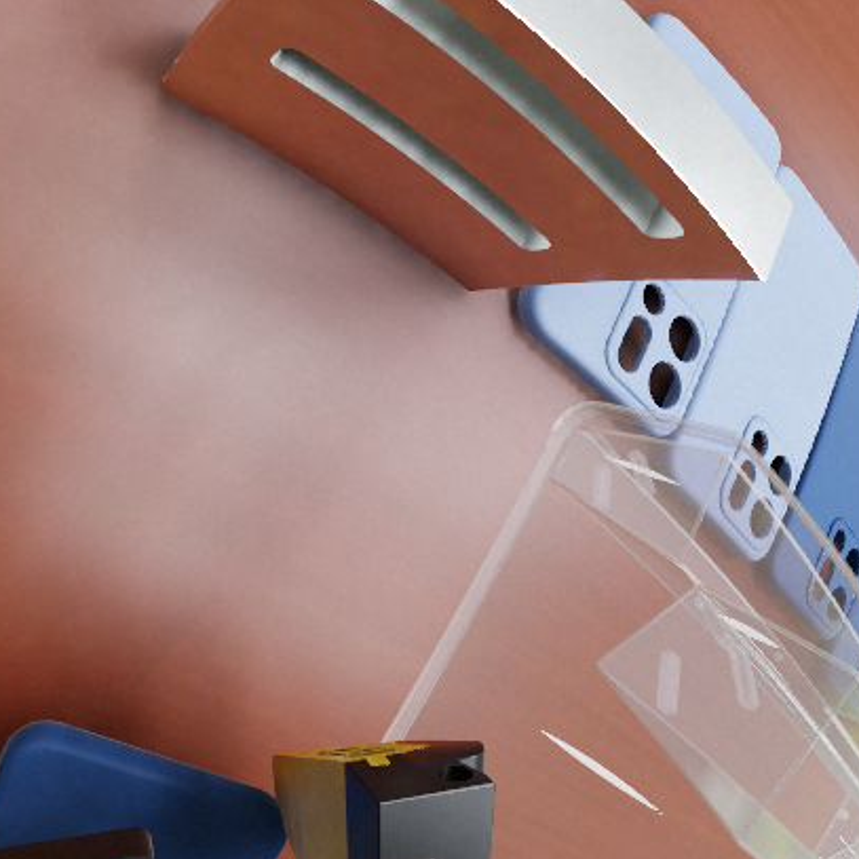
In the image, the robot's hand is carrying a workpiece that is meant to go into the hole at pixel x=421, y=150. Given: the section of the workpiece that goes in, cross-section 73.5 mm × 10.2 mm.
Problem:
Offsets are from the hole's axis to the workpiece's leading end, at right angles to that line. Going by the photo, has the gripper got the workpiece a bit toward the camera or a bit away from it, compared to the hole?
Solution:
A bit away from the camera, 10.7 mm.

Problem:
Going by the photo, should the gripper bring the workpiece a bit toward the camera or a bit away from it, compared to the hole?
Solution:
A bit toward the camera, 10.7 mm.

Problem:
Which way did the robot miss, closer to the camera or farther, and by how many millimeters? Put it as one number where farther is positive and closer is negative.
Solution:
+10.7 mm

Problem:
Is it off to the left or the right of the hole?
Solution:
right

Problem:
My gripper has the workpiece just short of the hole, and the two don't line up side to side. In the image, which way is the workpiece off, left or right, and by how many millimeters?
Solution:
Right, 14.0 mm

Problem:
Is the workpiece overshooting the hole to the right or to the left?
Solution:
right

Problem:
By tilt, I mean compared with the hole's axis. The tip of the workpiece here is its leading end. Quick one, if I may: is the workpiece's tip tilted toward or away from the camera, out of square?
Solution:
Toward

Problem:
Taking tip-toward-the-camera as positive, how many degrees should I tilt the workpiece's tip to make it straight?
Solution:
-10.1 degrees

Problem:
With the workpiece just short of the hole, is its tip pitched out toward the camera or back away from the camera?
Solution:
Out toward the camera
